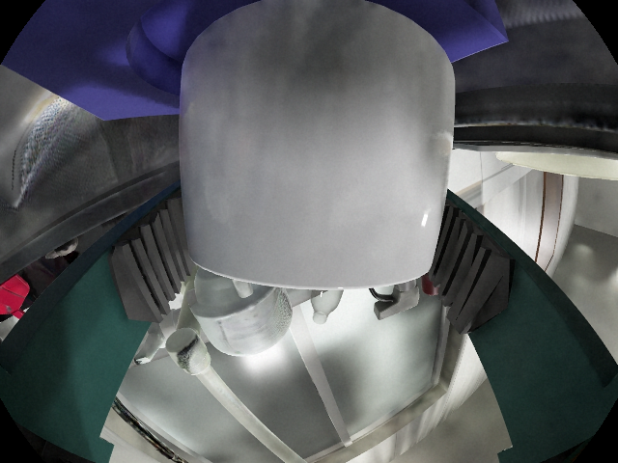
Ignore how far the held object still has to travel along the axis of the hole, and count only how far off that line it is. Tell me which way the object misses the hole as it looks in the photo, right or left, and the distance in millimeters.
Right, 24 millimeters

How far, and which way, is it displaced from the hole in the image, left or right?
24 mm right

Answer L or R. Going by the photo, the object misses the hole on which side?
R

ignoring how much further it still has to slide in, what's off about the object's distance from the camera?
it's too close

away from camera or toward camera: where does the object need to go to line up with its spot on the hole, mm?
away from camera, 8 mm

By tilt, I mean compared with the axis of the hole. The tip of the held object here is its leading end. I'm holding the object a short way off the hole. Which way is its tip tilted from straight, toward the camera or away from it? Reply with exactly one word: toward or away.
away
